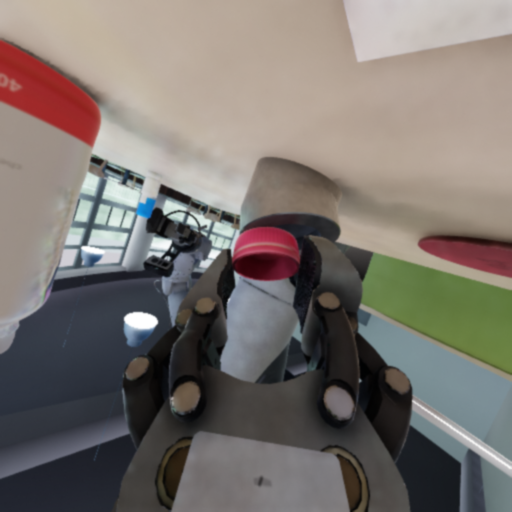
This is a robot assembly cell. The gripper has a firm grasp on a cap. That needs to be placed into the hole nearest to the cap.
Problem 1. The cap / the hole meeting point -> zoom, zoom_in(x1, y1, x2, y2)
zoom_in(170, 120, 360, 310)
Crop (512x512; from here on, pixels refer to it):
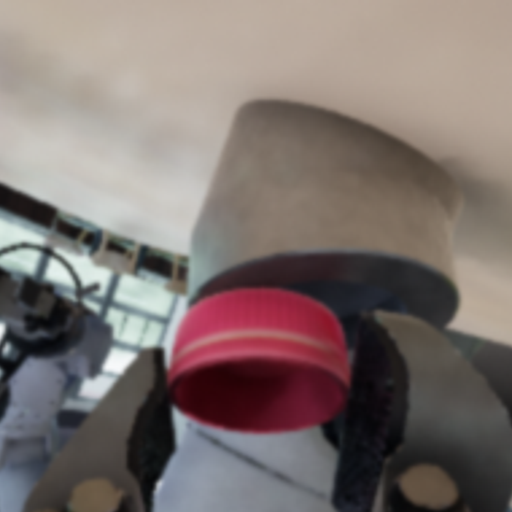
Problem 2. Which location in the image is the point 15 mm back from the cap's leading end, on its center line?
(258, 389)
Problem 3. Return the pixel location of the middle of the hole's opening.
(318, 322)
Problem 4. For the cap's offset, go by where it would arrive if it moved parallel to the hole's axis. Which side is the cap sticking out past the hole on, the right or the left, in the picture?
left
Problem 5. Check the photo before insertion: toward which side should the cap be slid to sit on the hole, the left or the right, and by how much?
The right, 14.5 mm
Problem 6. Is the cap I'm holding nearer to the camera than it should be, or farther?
It's nearer than it should be.
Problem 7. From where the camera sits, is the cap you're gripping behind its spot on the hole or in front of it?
In front
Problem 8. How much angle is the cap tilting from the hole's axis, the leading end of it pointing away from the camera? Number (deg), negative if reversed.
8
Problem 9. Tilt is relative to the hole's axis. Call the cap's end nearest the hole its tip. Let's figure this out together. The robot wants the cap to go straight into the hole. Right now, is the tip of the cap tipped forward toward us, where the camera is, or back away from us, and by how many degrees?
Back away from us, 8 degrees.
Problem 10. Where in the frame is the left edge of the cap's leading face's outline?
(179, 335)
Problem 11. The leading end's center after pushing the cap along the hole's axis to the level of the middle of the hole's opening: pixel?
(259, 315)
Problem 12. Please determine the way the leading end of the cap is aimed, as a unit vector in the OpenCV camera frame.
[0.04, -0.88, 0.48]
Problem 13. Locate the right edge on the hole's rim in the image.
(405, 319)
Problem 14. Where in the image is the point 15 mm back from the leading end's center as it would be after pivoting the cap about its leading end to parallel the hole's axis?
(259, 393)
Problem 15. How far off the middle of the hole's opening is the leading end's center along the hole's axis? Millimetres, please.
4.8 mm
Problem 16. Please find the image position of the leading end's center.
(259, 333)
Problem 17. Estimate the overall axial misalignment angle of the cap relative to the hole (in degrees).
8 degrees
